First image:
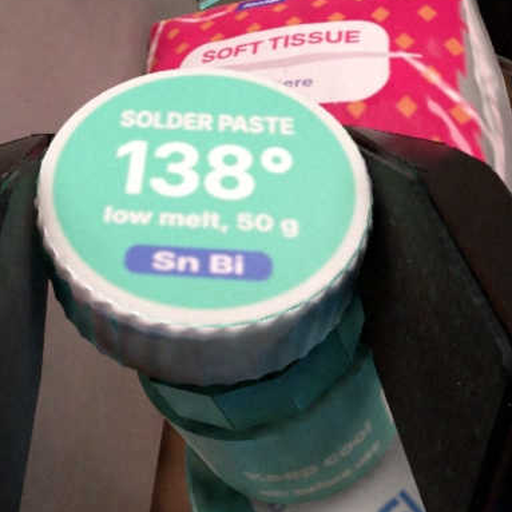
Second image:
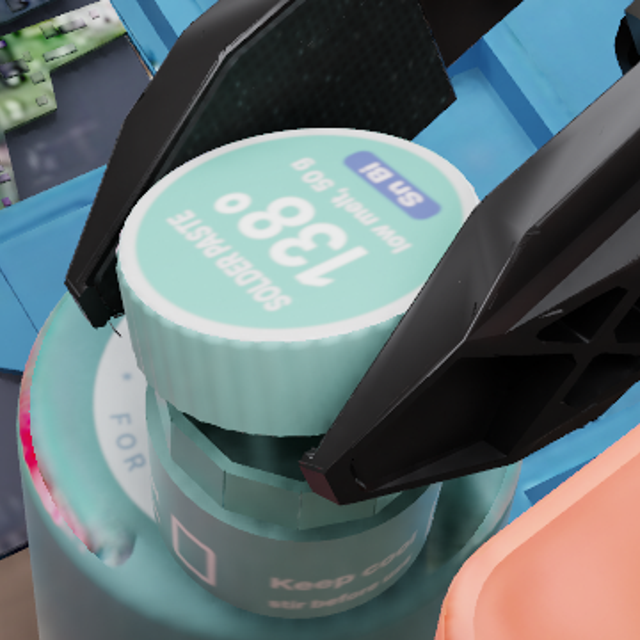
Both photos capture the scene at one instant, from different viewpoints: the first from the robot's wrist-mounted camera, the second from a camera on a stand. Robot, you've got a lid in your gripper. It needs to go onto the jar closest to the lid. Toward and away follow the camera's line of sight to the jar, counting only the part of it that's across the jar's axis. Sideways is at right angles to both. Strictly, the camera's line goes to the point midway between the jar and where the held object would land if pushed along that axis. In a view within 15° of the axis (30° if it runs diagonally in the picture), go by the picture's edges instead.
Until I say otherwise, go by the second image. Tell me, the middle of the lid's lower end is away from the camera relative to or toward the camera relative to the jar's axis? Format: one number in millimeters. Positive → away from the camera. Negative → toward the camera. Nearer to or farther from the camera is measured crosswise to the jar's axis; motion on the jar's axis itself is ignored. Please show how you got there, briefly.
The second image: lower end at (312, 321), jar at (305, 360)
The first image: lower end at (201, 240), jar at (227, 279)
Let g be the gap along the axis, d the offset away from the second image's camera, and s the offset to the right in the second image
s ≈ 0.3 mm
In the second image it looks 4.2 mm out along the axis: 0.52 g + 0.86 d = 4.2
In the first image it looks 5.6 mm out along the axis: 0.65 g - 0.68 d - 0.33 s = 5.6
Solving: g = 8.5 mm, d = -0.3 mm
So: -0.3
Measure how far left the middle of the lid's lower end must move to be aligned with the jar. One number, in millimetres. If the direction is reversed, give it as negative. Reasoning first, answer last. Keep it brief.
Lower end at (312, 321), jar at (305, 360)
Gap along the axis ≈ 8.5 mm
Pushed straight on, it lands at (308, 363)
Its miss has a component of 3.0 px right
Scale that way ≈ 9.27 px/mm
Offset = 3.0 / 9.27 = 0.3 mm
So: 0.3
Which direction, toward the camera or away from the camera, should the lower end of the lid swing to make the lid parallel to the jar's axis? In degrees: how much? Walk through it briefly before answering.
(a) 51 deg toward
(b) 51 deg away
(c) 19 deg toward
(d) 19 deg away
Lower end at (312, 321)
10 mm back along its center line: (301, 244)
If it were straight, that would be at (317, 269)
The difference has a component of 27.1 px away from the camera
At about 8.18 px/mm, that's 27.1 / 8.18 = 3.3 mm
Its top leans asin(3.3 / 10) = 19° that way, so its lower end points toward the camera
So: d
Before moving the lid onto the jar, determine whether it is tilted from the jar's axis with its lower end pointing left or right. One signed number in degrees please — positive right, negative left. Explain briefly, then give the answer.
Lower end at (312, 321)
10 mm back along its center line: (301, 244)
If it were straight, that would be at (317, 269)
The difference has a component of 18.0 px left
At about 9.83 px/mm, that's 18.0 / 9.83 = 1.8 mm
Its top leans asin(1.8 / 10) = 10° that way, so its lower end points right
So: 10
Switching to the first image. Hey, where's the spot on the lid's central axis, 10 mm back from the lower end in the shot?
(203, 189)
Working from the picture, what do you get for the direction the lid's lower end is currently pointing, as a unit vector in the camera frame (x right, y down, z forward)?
[0.01, 0.69, 0.73]
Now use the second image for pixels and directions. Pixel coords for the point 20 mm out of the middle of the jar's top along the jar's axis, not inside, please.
(315, 258)
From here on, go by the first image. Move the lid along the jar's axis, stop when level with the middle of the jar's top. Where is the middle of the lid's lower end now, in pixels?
(224, 280)
